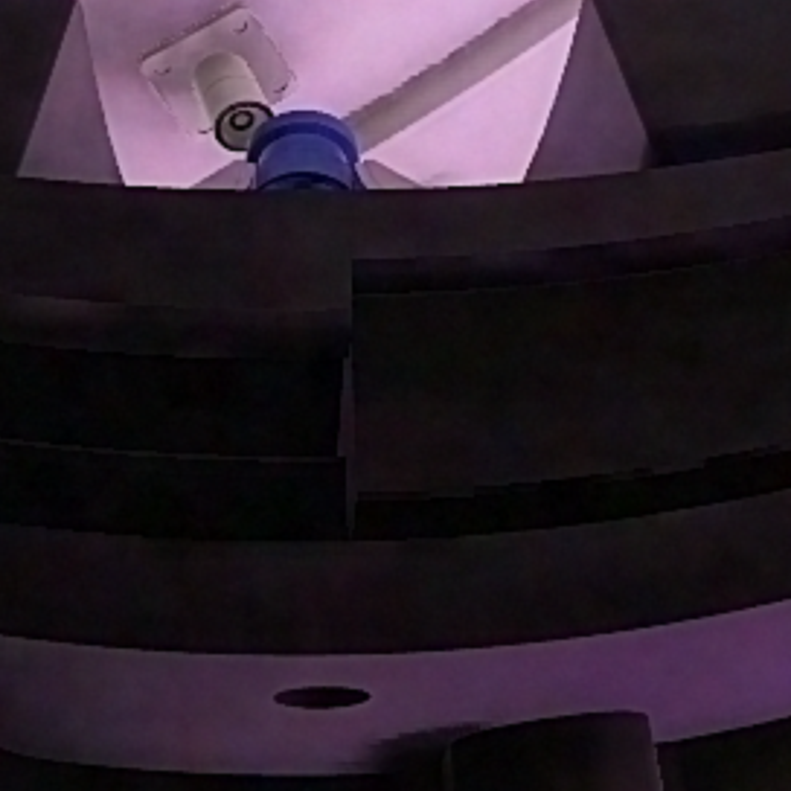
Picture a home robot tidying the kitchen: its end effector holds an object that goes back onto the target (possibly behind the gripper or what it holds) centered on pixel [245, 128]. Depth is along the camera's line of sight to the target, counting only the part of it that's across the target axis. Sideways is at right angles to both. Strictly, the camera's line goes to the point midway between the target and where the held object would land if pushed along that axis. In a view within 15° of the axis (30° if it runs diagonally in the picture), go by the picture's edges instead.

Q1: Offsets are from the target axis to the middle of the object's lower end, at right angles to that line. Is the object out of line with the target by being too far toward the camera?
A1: No
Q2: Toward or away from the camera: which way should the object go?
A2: Toward the camera
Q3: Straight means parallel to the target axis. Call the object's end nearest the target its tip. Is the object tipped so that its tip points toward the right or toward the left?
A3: Its tip points toward the right.
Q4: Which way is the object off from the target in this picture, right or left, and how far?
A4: Right, 5 mm
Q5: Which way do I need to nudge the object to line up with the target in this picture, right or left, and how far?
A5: Left, 5 mm
